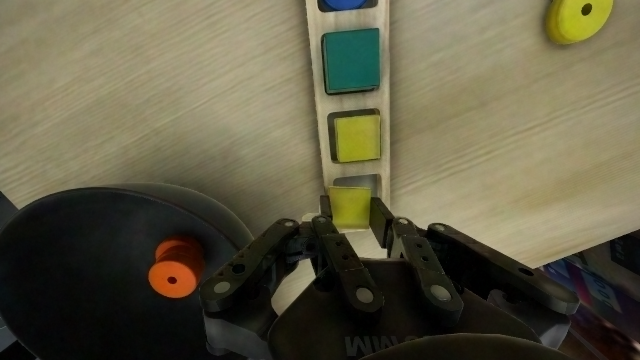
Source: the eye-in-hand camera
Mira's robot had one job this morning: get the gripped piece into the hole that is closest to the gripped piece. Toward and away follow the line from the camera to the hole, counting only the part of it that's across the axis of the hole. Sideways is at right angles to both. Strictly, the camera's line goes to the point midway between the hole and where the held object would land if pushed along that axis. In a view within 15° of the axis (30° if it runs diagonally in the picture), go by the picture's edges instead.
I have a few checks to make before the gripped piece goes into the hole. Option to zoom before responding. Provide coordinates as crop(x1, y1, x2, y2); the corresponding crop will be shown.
crop(270, 140, 400, 270)
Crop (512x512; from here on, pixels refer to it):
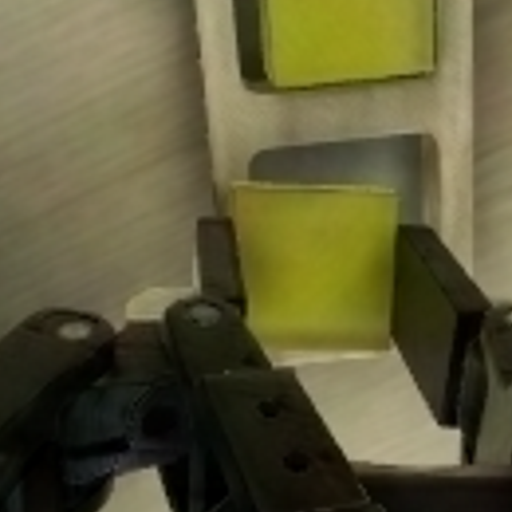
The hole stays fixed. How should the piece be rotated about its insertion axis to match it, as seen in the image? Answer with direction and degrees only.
counterclockwise 8.7 degrees
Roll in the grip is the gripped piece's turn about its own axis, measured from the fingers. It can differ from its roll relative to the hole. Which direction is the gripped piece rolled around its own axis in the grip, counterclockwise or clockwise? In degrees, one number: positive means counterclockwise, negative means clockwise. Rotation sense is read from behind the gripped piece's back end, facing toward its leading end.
-0.2
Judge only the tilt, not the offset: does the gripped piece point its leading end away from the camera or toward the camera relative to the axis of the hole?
Away
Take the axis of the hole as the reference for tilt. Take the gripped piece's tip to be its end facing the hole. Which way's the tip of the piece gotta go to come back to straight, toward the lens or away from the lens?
Toward
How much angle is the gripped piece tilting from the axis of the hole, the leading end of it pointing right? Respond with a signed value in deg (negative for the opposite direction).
-6.5
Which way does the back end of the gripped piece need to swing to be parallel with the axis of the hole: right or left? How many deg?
Left, 6.5°
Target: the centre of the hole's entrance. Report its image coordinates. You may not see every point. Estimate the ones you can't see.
[347, 229]
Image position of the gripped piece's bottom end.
[303, 261]
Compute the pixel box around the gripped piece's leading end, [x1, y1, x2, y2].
[221, 181, 385, 340]
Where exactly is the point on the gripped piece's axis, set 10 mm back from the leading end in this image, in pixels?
[312, 270]
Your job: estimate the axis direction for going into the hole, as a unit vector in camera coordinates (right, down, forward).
[-0.04, -0.29, 0.96]
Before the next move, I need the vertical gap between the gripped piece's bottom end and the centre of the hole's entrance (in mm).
5 mm
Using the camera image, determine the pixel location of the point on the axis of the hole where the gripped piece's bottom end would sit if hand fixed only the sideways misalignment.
[352, 238]
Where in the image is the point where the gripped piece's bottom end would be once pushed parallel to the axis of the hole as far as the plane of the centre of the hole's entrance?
[299, 251]
